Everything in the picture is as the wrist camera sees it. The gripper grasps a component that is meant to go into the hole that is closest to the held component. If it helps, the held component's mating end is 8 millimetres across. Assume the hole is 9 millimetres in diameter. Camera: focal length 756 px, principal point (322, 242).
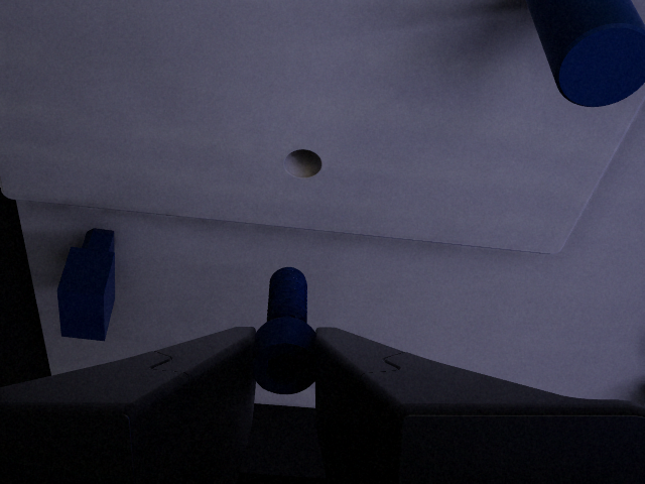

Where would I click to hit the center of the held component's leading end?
(288, 282)
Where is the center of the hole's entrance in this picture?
(303, 164)
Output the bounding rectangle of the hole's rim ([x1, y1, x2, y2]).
[285, 150, 321, 178]
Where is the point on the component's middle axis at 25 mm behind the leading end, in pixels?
(285, 357)
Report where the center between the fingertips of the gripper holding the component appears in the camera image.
(292, 344)
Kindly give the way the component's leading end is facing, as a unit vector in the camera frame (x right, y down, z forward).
[-0.02, -0.52, 0.86]
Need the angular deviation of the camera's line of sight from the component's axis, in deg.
34.2 degrees
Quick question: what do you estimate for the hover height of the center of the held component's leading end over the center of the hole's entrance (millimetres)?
35.9 mm
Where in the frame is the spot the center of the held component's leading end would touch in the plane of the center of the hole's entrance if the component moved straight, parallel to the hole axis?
(293, 172)
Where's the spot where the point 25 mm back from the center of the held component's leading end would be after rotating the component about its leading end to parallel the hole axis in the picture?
(284, 381)
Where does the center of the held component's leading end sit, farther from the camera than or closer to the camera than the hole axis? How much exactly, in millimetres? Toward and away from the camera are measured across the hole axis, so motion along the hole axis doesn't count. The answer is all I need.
Farther, 2.8 mm
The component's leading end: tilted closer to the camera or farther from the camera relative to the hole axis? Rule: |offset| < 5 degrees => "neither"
Farther
